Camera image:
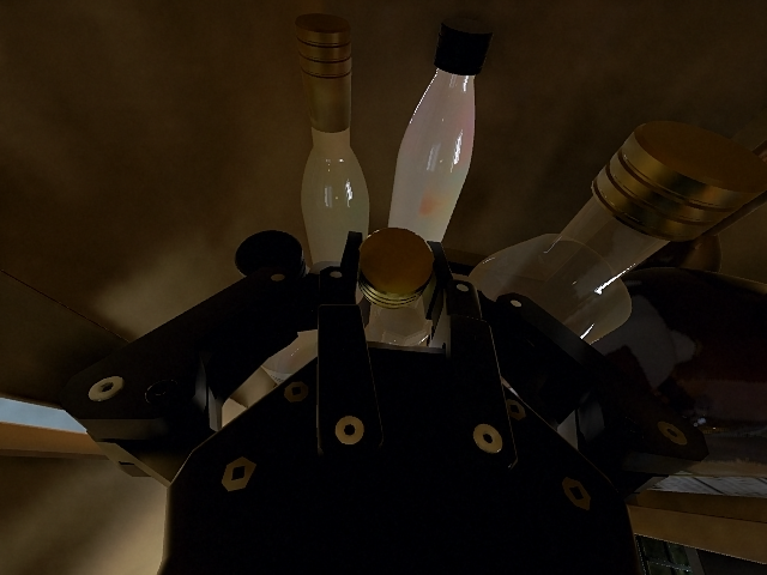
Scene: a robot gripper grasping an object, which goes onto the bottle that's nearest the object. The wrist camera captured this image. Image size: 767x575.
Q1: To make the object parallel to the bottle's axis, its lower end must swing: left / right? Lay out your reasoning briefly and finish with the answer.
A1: Lower end at (391, 276)
10 mm back along its center line: (394, 267)
If it were straight, that would be at (394, 263)
The difference has a component of 1.1 px right
At about 2.18 px/mm, that's 1.1 / 2.18 = 0.5 mm
Its top leans asin(0.5 / 10) = 3° that way, so its lower end points left
=> Right

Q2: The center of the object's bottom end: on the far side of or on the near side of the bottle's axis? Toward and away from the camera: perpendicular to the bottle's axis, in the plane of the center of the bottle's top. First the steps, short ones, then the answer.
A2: Lower end at (391, 276), bottle at (403, 310)
Gap along the axis ≈ 6.5 mm
Pushed straight on, it lands at (390, 283)
Its miss has a component of 22.9 px to the far side
Scale that way ≈ 1.7 px/mm
Offset = 22.9 / 1.7 = 13.5 mm
=> Far side

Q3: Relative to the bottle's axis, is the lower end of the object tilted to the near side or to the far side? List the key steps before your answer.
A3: Lower end at (391, 276)
10 mm back along its center line: (394, 267)
If it were straight, that would be at (394, 263)
The difference has a component of 3.1 px to the near side
At about 1.7 px/mm, that's 3.1 / 1.7 = 1.8 mm
Its top leans asin(1.8 / 10) = 10° that way, so its lower end points to the far side
=> Far side
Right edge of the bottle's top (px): (436, 318)
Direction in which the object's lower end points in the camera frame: [-0.09, 0.38, 0.92]
